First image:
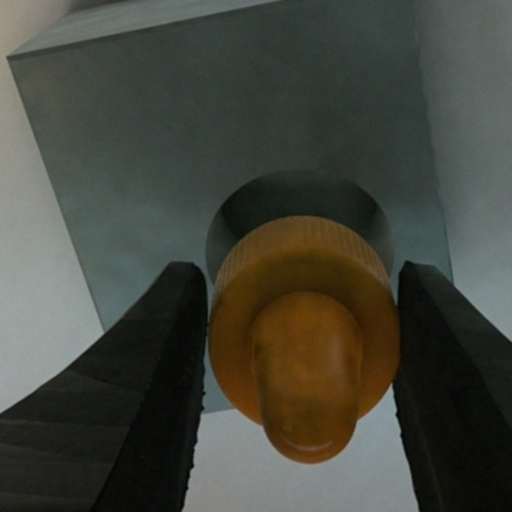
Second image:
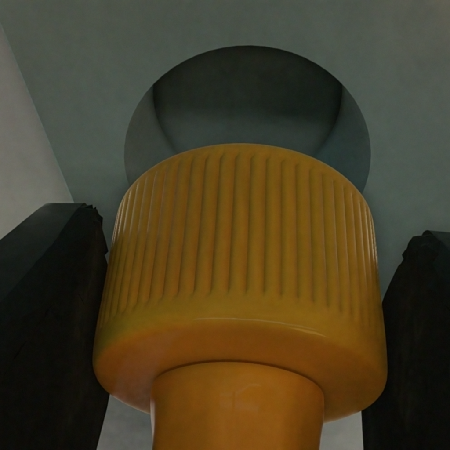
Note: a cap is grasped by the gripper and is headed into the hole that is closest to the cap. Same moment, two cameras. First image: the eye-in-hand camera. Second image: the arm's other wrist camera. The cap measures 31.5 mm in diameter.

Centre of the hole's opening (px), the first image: [299, 255]
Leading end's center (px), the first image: [302, 302]
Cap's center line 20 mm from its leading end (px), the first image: [305, 345]
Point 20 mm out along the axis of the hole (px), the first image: [301, 314]
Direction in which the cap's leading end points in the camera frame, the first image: [-0.01, -0.10, 1.00]
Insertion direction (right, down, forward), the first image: [0.00, -0.36, 0.93]
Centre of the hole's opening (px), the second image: [245, 170]
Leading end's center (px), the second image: [243, 234]
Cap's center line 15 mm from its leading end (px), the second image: [238, 345]
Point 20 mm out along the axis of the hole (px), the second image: [245, 253]
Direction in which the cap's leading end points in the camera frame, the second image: [0.06, -0.78, 0.62]
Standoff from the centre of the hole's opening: 16.2 mm
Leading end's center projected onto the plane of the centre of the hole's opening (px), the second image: [244, 170]
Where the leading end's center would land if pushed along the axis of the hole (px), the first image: [301, 255]
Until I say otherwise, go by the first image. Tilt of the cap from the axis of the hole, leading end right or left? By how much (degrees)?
1° left
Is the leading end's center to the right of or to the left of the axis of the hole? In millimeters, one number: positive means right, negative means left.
0.2
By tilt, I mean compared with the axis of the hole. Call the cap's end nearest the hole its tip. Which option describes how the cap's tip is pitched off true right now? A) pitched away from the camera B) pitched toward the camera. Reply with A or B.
A
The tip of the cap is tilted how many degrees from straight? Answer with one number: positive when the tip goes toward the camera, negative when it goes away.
-15°
